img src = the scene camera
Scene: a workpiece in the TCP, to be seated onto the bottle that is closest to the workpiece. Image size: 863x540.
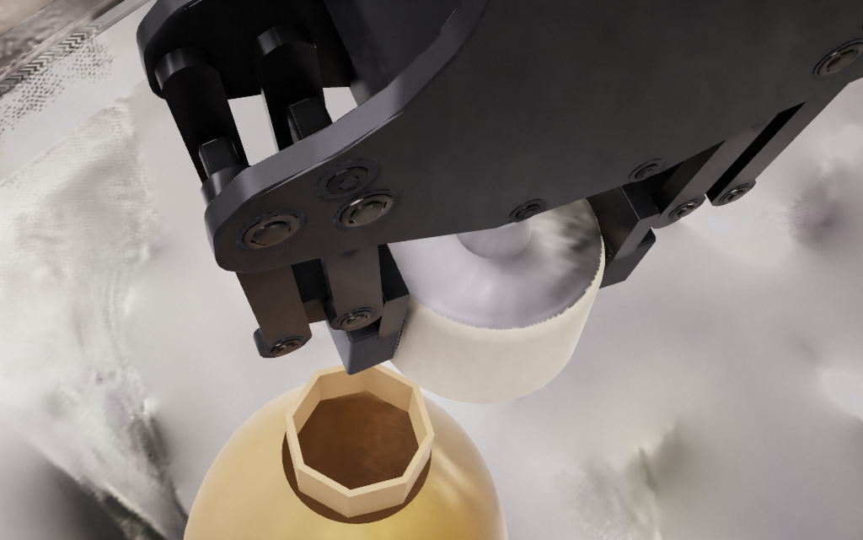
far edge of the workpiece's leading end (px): (486, 228)
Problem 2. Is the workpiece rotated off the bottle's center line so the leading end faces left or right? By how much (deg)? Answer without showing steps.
right, 1°
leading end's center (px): (475, 311)
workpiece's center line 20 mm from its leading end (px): (490, 246)
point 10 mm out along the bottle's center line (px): (361, 404)
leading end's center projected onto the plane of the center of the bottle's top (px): (448, 415)
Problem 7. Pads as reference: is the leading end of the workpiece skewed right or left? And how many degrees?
left, 1°
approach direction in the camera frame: [-0.09, 0.54, 0.84]
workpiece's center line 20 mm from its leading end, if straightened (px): (491, 248)
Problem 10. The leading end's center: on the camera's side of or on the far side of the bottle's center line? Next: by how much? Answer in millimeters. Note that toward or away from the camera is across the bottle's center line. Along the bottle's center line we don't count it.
far side, 5.5 mm
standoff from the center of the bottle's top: 44.0 mm
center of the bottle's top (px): (359, 424)
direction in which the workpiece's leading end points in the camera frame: [-0.08, 0.55, 0.83]
